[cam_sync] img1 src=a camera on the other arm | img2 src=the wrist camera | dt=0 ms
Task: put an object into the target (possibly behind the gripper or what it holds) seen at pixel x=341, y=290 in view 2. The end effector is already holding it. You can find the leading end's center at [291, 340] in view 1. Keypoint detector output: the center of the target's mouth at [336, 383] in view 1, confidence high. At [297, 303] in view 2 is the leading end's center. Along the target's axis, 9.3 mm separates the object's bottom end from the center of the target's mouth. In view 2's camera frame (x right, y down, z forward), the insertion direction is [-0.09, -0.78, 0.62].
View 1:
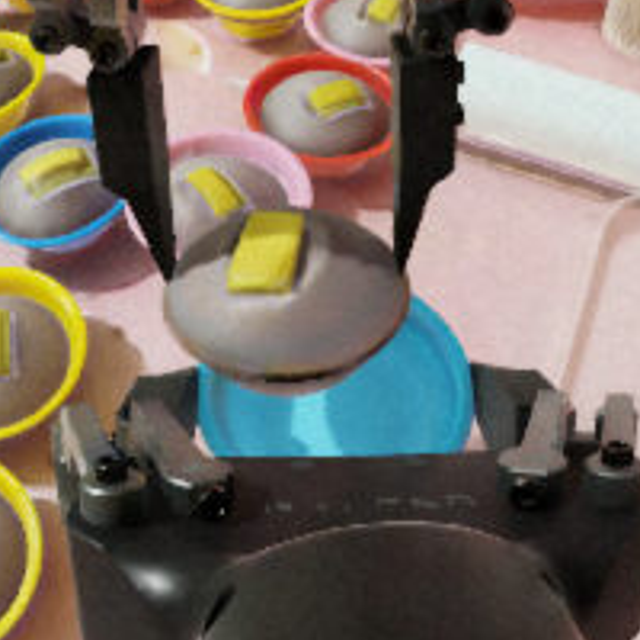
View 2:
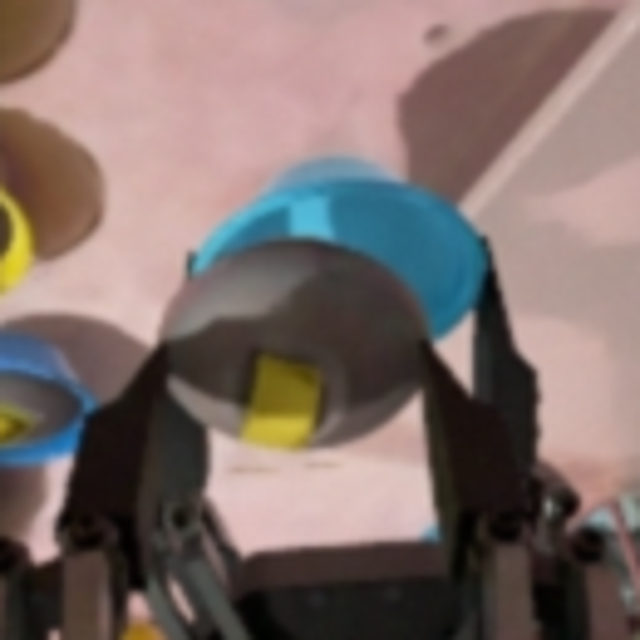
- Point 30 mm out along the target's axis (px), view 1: [340, 320]
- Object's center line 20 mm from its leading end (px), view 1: [286, 283]
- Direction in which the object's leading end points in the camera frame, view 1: [0.02, 0.83, 0.55]
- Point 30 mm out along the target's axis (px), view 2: [352, 388]
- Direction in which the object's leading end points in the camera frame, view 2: [-0.04, -0.63, 0.78]
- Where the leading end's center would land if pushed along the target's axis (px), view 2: [294, 273]
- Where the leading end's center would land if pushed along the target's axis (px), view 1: [291, 359]

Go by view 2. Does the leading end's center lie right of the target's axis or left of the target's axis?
Left

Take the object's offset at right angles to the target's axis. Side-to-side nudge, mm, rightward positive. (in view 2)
11 mm

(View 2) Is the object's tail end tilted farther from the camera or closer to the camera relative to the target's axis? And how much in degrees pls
12.9° closer

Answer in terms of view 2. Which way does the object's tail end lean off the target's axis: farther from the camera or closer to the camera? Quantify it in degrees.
12.9° closer

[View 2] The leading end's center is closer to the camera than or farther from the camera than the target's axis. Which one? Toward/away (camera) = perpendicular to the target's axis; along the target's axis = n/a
Closer
